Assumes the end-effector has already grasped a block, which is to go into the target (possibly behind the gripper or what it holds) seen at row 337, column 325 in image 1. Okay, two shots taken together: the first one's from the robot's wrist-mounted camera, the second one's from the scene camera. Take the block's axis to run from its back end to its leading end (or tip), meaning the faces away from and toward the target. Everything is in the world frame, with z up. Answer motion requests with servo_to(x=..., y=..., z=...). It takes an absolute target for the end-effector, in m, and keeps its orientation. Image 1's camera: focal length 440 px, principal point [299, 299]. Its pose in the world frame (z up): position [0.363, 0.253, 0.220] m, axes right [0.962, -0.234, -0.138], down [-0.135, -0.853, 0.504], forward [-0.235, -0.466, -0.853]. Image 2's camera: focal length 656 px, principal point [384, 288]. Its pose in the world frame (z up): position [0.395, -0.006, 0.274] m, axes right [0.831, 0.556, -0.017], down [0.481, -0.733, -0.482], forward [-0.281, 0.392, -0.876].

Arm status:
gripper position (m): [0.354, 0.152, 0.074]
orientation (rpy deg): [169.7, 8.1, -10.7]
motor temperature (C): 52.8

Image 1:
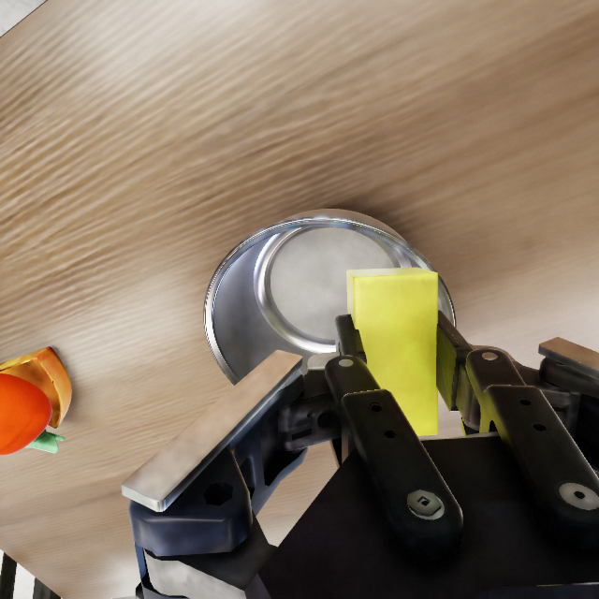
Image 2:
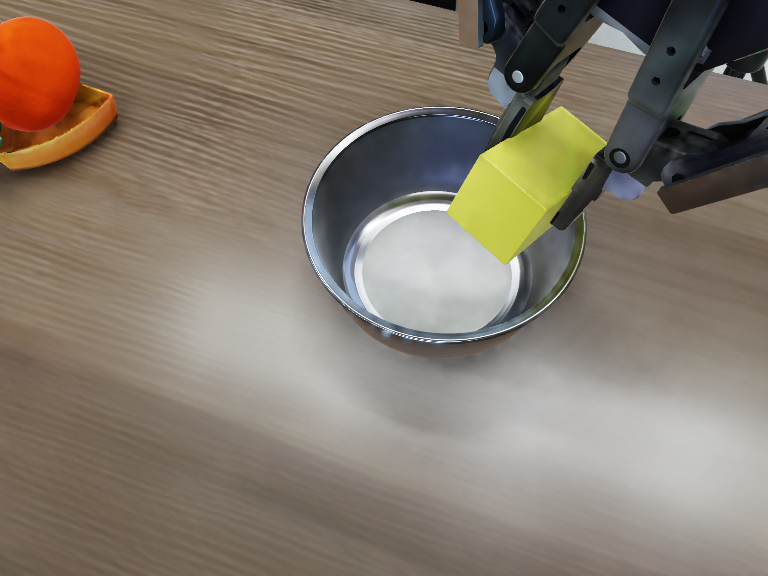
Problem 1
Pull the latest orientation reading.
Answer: [169.7, 8.1, -10.7]
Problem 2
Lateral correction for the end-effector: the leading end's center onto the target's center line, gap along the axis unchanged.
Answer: servo_to(x=0.327, y=0.146, z=0.074)
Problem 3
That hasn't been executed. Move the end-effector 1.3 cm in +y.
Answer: servo_to(x=0.354, y=0.165, z=0.074)
